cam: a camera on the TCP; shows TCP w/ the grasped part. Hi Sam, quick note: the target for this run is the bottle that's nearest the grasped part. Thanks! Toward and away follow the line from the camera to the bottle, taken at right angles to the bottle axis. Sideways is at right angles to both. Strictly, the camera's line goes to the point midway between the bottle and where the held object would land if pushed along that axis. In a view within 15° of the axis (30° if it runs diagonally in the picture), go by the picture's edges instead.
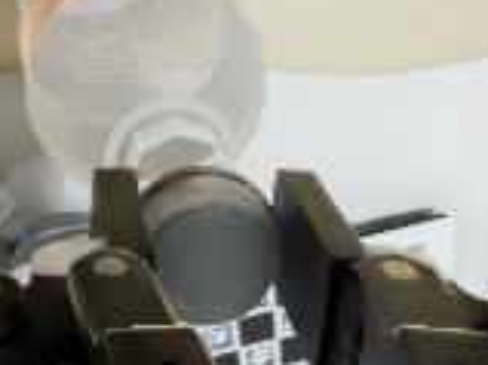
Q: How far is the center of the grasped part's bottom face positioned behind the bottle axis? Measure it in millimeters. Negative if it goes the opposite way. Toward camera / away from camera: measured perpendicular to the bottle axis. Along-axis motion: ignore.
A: -5.0

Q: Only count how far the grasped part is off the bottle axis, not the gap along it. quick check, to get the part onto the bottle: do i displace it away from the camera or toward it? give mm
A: away from the camera, 5.0 mm

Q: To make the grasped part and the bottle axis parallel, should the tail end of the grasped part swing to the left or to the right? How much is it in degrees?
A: 0°

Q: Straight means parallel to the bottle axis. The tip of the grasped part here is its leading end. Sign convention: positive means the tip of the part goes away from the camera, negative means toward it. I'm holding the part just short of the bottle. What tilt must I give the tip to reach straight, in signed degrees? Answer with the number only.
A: -9

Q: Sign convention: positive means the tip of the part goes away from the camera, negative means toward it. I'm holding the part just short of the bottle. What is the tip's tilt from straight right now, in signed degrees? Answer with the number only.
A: 9
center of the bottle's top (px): (178, 177)
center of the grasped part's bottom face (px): (199, 238)
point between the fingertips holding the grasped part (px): (197, 215)
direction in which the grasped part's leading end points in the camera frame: [-0.02, -0.32, 0.95]
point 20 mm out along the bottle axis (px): (197, 227)
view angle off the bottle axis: 33°
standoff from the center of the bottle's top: 30.5 mm
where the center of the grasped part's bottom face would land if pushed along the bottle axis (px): (169, 160)
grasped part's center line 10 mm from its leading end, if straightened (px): (211, 269)
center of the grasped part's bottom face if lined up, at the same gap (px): (208, 257)
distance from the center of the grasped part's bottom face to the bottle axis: 5.1 mm
